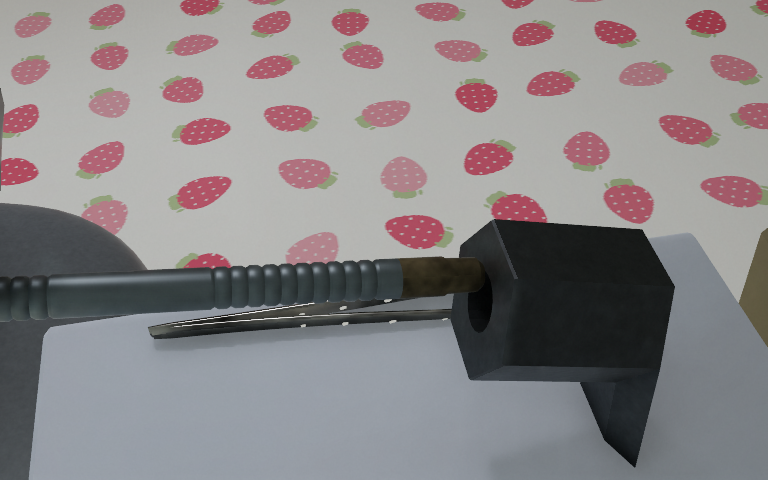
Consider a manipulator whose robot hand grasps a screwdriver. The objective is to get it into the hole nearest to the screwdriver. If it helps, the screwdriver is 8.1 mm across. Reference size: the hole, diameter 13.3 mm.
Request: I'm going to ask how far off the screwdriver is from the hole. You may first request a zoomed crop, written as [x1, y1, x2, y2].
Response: [340, 180, 550, 390]
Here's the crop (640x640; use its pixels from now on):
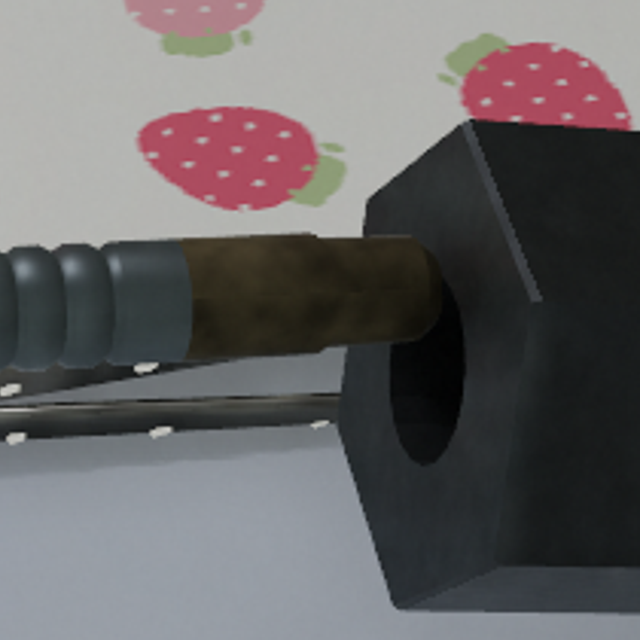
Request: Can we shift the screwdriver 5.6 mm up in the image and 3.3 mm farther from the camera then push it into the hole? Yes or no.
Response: No. That move goes the wrong way. Tilt the screwdriver's back end 5 degrees up in the image, pivoting on its leading end. Shift the screwdriver 5.6 mm down in the image and 3.3 mm farther from the camera. Then slide it straight in.
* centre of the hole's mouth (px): [425, 368]
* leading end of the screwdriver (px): [429, 287]
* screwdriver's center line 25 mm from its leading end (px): [72, 305]
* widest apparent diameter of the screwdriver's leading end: 105 px
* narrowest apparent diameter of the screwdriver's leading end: 38 px
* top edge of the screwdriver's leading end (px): [426, 234]
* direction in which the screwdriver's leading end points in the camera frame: [0.96, -0.04, 0.26]
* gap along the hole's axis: 1.4 mm
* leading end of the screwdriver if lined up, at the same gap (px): [406, 367]
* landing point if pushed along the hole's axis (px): [448, 288]
